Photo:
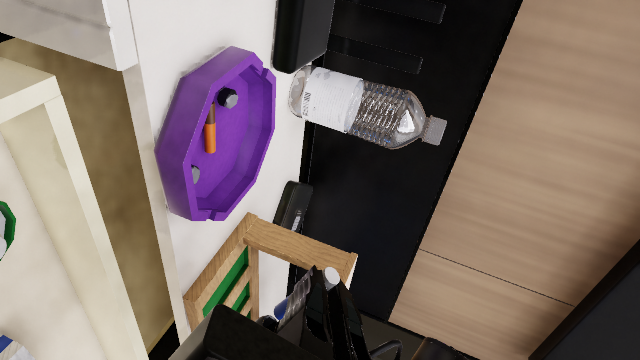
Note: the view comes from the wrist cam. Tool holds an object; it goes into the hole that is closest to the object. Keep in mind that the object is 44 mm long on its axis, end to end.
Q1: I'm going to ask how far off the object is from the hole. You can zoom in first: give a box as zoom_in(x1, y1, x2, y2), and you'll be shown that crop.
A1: zoom_in(200, 260, 300, 360)
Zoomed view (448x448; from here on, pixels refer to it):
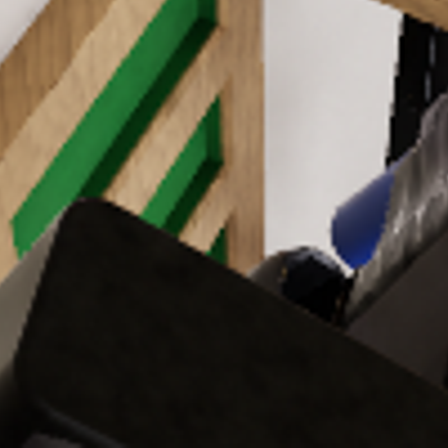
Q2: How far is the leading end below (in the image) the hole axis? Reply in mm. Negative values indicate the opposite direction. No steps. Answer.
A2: -2.9
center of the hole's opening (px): [318, 296]
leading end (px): [358, 239]
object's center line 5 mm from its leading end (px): [381, 221]
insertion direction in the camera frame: [-0.69, 0.58, 0.43]
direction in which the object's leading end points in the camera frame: [-0.60, 0.58, 0.56]
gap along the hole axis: 10.0 mm
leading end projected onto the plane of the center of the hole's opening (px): [302, 277]
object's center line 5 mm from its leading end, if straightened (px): [386, 219]
